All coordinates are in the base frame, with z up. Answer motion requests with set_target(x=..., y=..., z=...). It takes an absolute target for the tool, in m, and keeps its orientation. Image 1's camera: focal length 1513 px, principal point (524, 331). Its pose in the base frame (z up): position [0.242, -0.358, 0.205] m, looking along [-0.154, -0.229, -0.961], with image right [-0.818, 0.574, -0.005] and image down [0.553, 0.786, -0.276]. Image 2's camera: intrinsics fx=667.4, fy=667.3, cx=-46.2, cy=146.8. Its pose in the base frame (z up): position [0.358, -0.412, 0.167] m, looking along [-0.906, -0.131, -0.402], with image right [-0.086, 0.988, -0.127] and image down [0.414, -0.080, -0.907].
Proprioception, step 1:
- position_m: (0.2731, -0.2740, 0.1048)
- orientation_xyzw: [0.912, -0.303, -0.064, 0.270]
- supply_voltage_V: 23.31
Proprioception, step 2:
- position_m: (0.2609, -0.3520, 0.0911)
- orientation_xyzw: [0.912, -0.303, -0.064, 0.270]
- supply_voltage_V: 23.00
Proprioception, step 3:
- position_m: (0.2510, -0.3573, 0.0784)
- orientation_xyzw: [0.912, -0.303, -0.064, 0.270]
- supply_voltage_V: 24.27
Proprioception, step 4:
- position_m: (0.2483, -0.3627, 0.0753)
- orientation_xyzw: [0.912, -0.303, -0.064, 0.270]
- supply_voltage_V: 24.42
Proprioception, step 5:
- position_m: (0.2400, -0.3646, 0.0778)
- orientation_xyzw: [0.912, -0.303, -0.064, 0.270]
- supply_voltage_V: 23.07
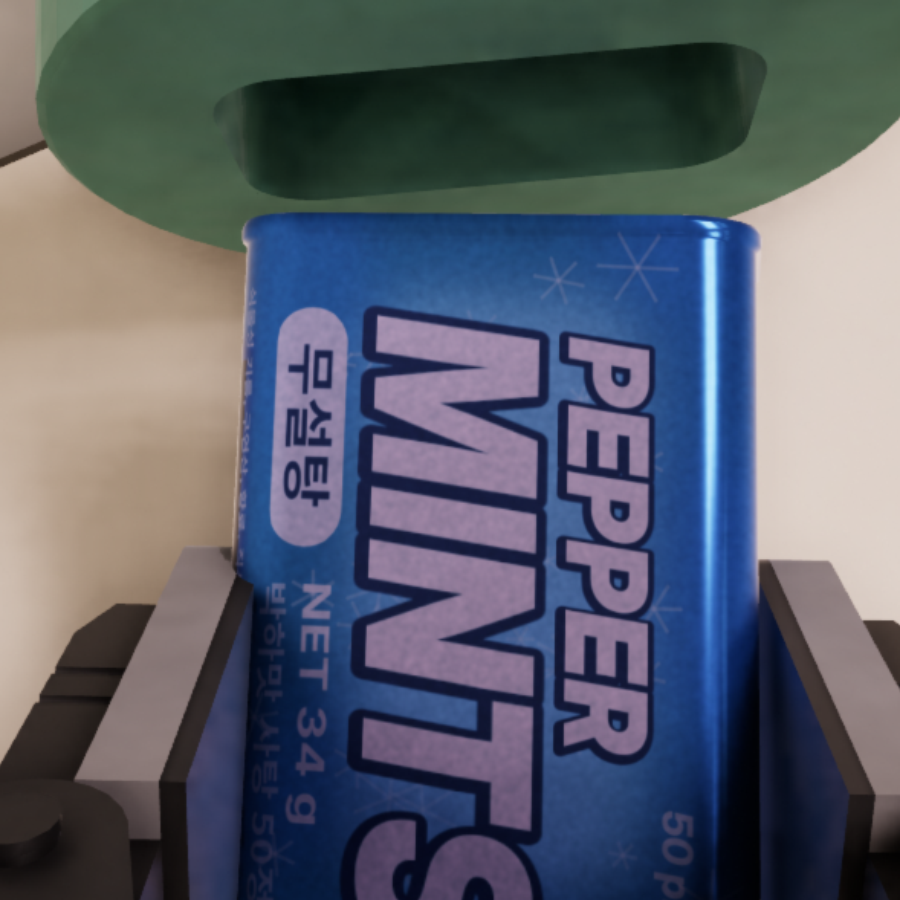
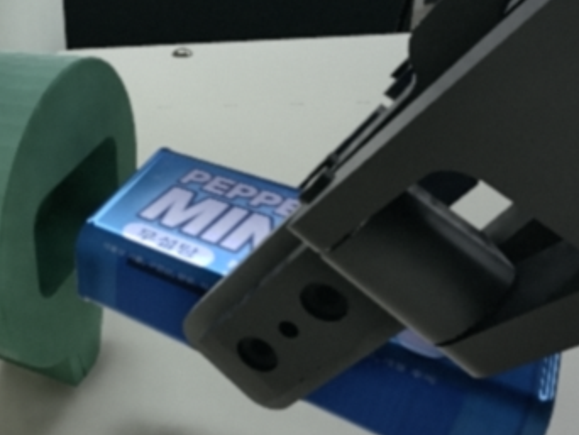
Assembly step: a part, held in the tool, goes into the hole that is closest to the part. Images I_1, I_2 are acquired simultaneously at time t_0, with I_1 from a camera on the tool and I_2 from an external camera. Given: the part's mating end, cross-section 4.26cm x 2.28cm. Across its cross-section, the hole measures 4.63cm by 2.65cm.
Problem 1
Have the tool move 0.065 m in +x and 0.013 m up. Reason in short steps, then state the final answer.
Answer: Now at (0.2400, -0.3646, 0.0778)
Move by (0.0650, 0.0000, 0.0130)
x: 0.2400 + 0.0650 = 0.3050
y: -0.3646 + 0.0000 = -0.3646
z: 0.0778 + 0.0130 = 0.0908
Answer: set_target(x=0.3050, y=-0.3646, z=0.0908)
